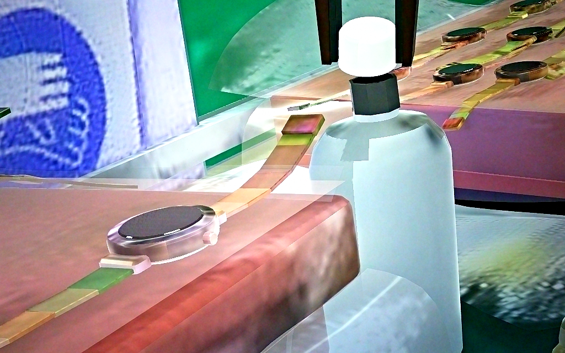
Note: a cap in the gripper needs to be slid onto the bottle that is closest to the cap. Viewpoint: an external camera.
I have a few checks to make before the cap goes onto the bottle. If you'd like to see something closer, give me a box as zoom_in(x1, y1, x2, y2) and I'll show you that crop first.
zoom_in(310, 0, 410, 100)
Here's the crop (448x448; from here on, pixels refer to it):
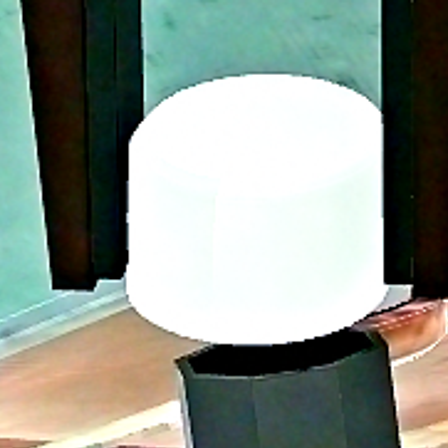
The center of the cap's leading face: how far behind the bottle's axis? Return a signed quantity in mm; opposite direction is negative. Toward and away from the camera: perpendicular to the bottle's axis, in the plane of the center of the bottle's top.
4.3
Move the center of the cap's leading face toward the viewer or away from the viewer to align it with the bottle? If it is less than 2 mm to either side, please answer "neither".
Toward
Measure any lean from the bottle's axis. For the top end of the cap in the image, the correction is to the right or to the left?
left
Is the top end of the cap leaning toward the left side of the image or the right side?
Right side
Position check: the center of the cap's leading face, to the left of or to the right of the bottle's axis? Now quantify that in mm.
Left, 1.2 mm
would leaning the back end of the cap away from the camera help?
yes
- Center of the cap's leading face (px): (257,281)
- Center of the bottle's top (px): (278,352)
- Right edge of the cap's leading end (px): (389,274)
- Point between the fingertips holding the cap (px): (262,240)
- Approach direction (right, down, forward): [0.15, 0.95, 0.29]
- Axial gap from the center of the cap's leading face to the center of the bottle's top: 7.0 mm
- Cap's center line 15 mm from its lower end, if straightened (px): (239,143)
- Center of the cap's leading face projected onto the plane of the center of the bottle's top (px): (266,345)
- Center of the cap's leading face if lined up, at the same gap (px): (270,288)
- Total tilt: 18°
